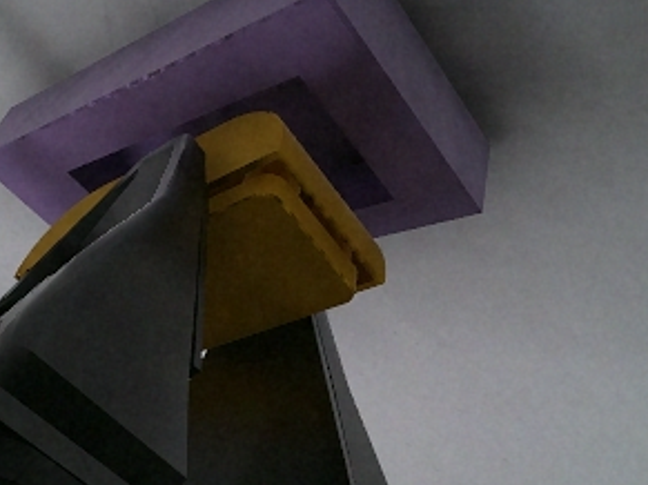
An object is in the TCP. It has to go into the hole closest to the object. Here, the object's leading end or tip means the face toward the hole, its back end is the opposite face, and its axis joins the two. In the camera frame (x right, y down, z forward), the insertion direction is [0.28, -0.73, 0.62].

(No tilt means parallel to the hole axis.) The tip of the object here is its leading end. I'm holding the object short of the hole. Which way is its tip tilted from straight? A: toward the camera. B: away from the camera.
B

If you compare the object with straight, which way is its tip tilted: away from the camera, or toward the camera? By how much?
Away from the camera, 10 degrees

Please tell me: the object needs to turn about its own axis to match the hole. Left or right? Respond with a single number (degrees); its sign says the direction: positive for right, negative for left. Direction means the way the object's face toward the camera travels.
1

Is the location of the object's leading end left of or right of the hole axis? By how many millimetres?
0.6 mm right

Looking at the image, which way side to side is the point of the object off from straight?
Left

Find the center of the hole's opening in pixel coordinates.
(218, 184)

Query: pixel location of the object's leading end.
(210, 212)

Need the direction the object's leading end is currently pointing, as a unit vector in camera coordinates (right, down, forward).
[0.20, -0.64, 0.74]

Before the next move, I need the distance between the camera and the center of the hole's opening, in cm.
16.1 cm

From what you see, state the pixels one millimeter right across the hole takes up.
4.8

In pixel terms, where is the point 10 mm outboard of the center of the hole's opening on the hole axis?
(203, 220)

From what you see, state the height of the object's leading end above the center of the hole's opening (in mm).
8.7

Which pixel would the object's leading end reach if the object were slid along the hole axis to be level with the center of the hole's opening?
(223, 181)
